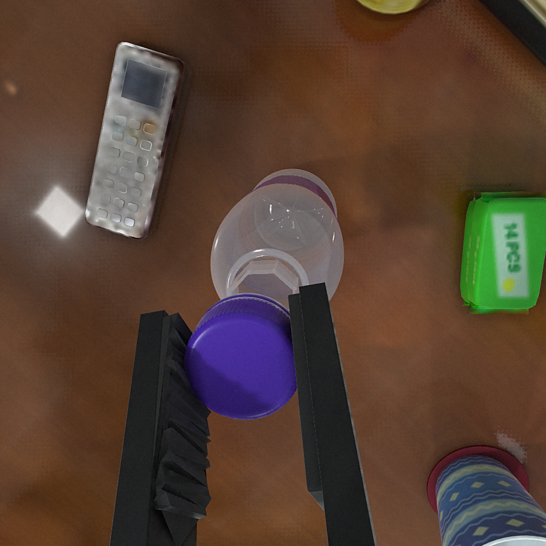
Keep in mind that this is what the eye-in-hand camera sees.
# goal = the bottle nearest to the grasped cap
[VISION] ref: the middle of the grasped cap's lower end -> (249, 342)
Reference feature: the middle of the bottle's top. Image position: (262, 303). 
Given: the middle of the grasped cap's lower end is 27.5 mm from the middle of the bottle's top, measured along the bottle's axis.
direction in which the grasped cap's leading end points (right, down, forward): [0.07, -0.28, 0.96]
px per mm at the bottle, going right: 3.0
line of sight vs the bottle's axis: 20 degrees
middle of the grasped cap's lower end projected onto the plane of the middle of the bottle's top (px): (260, 309)
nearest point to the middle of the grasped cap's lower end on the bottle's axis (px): (252, 335)
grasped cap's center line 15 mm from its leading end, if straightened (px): (241, 366)
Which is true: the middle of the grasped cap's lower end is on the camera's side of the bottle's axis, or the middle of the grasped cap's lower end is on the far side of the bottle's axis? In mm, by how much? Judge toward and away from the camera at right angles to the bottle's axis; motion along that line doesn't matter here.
far side, 2 mm
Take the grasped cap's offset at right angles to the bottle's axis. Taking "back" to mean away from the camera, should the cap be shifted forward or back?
forward
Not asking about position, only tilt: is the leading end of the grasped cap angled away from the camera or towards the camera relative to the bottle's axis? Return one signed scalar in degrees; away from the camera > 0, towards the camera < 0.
-1
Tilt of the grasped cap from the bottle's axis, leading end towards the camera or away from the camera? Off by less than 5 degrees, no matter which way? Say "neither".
neither
